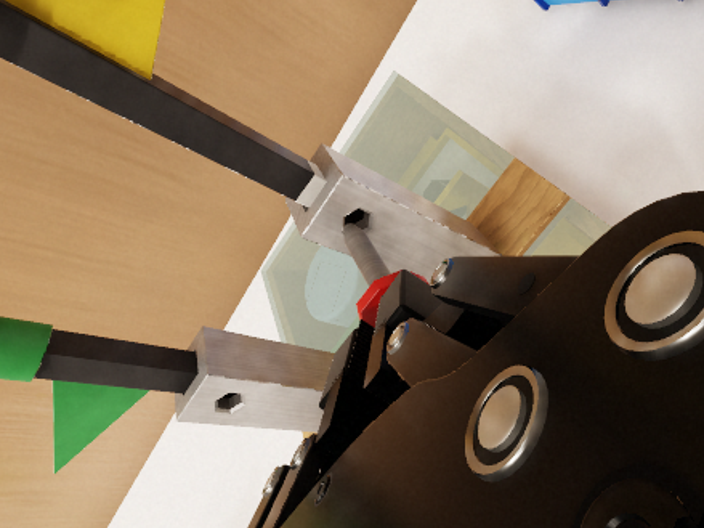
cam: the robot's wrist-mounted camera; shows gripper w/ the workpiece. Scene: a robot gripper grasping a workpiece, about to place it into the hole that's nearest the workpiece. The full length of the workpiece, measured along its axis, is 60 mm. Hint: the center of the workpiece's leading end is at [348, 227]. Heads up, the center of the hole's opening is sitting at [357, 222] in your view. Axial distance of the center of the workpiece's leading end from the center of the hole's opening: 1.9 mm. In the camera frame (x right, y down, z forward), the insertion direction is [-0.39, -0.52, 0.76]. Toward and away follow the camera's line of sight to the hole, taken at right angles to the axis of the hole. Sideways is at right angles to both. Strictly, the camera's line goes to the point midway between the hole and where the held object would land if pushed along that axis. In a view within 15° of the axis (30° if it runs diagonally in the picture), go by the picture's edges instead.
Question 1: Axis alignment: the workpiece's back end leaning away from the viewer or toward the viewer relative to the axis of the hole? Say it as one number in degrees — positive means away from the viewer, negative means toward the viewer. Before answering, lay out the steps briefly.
If it were straight, the workpiece would be seen about 39° from end-on
It's seen about 42° from end-on
Its back end leans 42 - 39 = 3° away from the viewer, so its leading end points toward the viewer
So: 3
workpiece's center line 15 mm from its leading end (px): [370, 264]
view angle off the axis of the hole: 39 degrees
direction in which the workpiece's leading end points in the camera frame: [-0.41, -0.56, 0.72]
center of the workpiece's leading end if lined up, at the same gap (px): [360, 226]
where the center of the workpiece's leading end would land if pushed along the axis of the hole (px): [346, 224]
